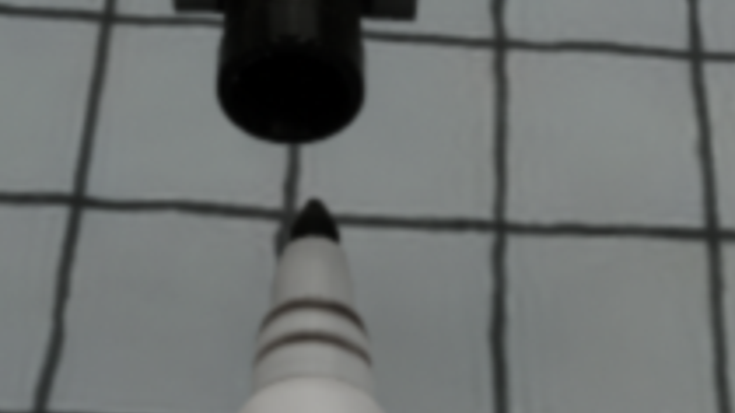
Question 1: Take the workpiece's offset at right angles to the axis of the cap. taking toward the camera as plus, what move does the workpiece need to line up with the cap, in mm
+4.2 mm
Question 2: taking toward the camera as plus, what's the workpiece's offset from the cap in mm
-4.2 mm
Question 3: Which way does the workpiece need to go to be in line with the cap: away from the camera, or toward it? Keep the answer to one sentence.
It needs to go toward the camera.
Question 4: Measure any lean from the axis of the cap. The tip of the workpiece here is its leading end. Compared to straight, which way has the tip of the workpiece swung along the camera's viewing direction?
Away from the camera
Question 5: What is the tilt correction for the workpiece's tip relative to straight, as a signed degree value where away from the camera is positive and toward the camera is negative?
-2°
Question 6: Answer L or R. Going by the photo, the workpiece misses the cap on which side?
R
